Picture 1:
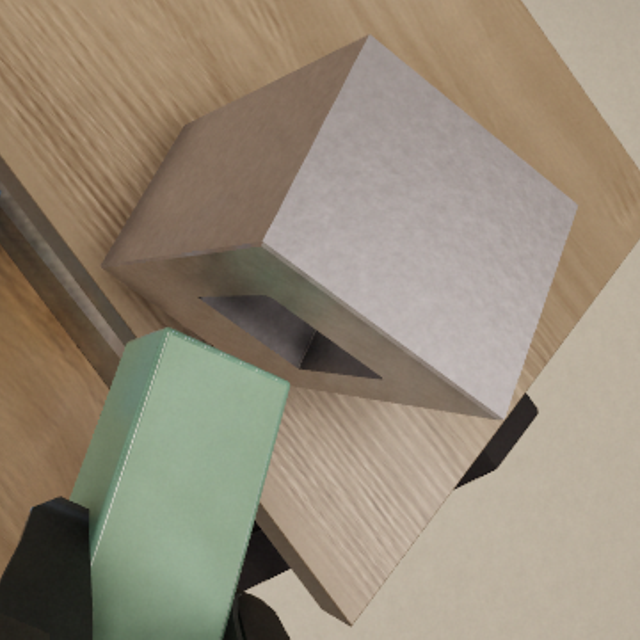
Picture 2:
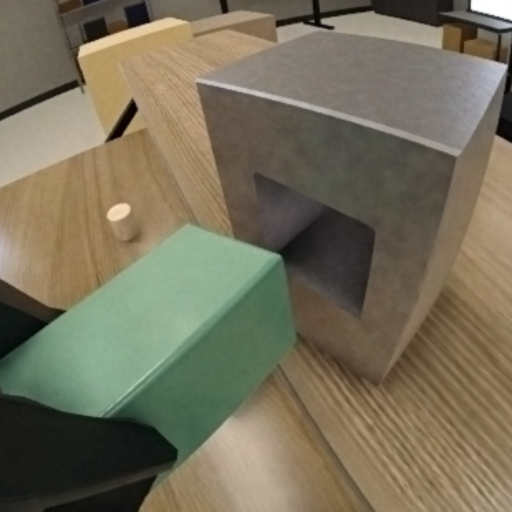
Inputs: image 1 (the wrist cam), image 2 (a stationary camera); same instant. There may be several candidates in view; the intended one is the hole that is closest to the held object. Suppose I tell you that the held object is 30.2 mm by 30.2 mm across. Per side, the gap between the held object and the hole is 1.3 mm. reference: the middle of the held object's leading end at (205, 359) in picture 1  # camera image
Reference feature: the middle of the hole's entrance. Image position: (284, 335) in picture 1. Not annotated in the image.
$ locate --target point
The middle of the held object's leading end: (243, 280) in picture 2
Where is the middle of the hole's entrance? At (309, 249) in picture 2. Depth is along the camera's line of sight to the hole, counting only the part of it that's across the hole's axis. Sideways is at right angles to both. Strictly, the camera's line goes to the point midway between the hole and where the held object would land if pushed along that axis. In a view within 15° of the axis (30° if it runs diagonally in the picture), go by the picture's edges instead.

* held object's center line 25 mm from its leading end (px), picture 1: (169, 471)
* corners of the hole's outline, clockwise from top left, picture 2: (252, 170), (376, 229), (360, 320), (268, 261)
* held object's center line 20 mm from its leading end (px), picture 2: (187, 333)
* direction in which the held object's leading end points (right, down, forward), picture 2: [0.64, -0.46, 0.61]
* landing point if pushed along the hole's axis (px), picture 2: (279, 250)
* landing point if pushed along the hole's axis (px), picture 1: (230, 309)
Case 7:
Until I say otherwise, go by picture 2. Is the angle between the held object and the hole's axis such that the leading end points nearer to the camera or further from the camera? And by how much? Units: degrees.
9° further
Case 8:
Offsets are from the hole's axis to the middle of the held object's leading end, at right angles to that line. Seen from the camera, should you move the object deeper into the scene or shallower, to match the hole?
Shallower
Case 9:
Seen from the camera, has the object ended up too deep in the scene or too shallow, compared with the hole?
Too deep
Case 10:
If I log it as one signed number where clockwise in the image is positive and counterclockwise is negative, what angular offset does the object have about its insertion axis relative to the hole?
-8°
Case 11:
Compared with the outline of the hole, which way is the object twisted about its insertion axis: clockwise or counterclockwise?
It's twisted counterclockwise.
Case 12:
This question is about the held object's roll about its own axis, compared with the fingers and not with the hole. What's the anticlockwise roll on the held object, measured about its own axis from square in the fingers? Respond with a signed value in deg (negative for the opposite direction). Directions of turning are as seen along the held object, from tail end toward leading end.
0
